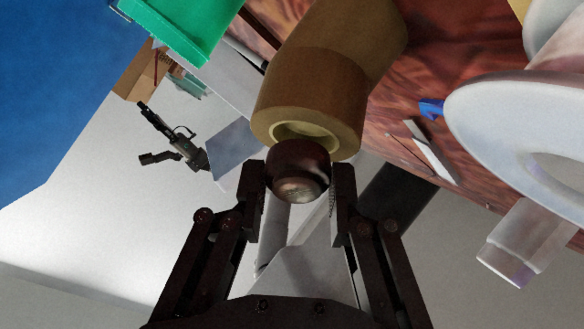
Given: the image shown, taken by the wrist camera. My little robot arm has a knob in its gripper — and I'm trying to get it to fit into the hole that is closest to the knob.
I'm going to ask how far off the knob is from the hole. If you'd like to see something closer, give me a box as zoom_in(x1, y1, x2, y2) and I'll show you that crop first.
zoom_in(250, 90, 380, 220)
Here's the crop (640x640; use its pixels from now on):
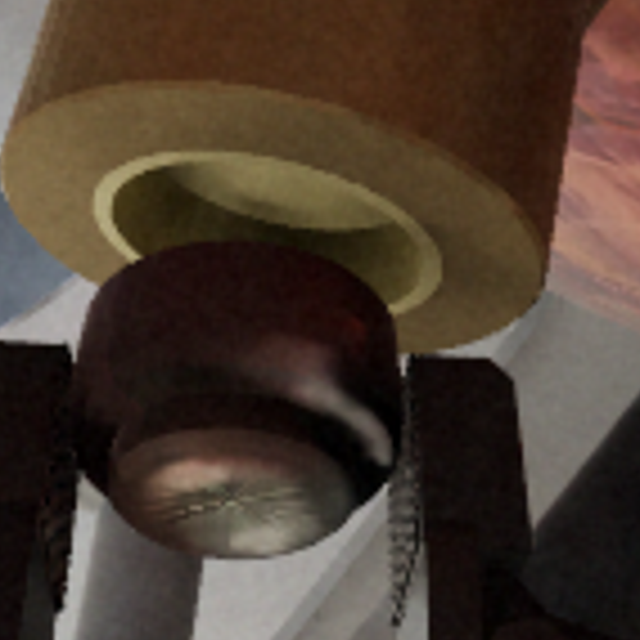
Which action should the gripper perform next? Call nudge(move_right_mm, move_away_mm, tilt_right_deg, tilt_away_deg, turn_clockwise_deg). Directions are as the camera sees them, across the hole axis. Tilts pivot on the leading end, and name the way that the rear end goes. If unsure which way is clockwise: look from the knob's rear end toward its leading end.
nudge(0.3, 4.7, -8, 16, 0)
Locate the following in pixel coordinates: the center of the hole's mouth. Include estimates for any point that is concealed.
(265, 245)
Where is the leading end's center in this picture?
(239, 342)
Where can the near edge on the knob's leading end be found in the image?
(256, 239)
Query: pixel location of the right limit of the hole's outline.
(420, 281)
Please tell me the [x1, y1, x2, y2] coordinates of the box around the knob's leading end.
[82, 238, 396, 429]
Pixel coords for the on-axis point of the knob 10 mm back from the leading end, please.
(234, 433)
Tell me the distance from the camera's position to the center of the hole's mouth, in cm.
13.5 cm
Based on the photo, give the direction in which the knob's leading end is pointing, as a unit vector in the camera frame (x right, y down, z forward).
[0.06, -0.81, 0.59]
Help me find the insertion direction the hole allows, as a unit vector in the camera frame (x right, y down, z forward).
[0.22, -0.91, 0.35]
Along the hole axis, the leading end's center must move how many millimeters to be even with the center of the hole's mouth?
12.5 mm
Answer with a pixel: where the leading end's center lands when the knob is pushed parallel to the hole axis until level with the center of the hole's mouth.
(267, 223)
